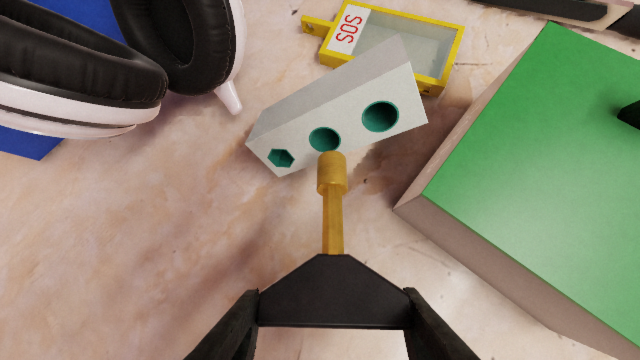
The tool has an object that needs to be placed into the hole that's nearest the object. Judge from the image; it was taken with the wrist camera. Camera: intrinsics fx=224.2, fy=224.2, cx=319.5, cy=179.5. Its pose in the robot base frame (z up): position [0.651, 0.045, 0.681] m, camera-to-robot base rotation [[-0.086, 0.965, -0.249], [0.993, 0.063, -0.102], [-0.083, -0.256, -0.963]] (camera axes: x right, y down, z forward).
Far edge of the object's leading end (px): (330, 165)
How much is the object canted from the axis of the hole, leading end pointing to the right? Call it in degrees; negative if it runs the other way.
-6
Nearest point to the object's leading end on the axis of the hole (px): (321, 159)
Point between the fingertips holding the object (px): (333, 299)
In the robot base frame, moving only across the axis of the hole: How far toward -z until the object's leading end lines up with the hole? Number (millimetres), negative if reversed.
1.5
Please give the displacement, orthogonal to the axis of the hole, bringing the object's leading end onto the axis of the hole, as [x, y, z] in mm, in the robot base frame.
[0.7, -6.0, -1.5]
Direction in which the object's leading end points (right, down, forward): [0.02, -0.86, 0.51]
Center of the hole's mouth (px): (324, 140)
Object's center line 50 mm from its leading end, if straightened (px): (322, 234)
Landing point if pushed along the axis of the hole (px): (333, 138)
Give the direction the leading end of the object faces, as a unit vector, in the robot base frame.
[-0.96, -0.09, -0.28]
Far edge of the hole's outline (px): (323, 151)
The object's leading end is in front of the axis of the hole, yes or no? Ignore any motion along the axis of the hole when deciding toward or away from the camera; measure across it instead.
Yes
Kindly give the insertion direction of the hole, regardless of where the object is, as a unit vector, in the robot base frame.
[-0.89, 0.00, -0.45]
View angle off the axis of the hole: 39°
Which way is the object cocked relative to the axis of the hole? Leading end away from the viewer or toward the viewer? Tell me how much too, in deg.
Toward, 10°
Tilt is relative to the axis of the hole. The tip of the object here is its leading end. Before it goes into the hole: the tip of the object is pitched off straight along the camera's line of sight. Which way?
Toward the lens
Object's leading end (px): (331, 157)
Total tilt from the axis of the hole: 12°
